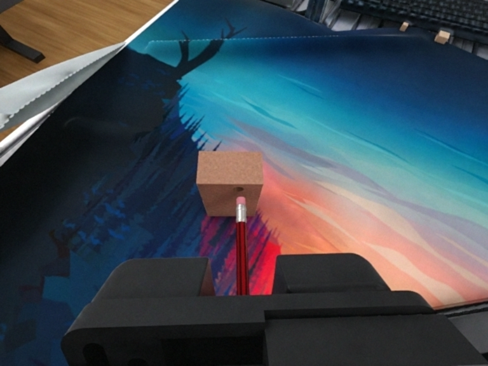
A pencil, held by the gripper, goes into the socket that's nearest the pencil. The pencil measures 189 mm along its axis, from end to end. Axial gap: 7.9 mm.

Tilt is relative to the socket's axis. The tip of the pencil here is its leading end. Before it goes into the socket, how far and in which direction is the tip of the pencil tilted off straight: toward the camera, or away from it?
7° away from the camera
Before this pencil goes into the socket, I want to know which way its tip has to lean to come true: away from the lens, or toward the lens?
Toward the lens
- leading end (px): [240, 198]
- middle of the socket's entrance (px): [238, 189]
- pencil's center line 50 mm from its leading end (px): [242, 260]
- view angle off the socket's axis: 67 deg
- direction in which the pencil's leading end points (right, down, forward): [-0.03, -0.85, 0.53]
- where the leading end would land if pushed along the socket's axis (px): [240, 189]
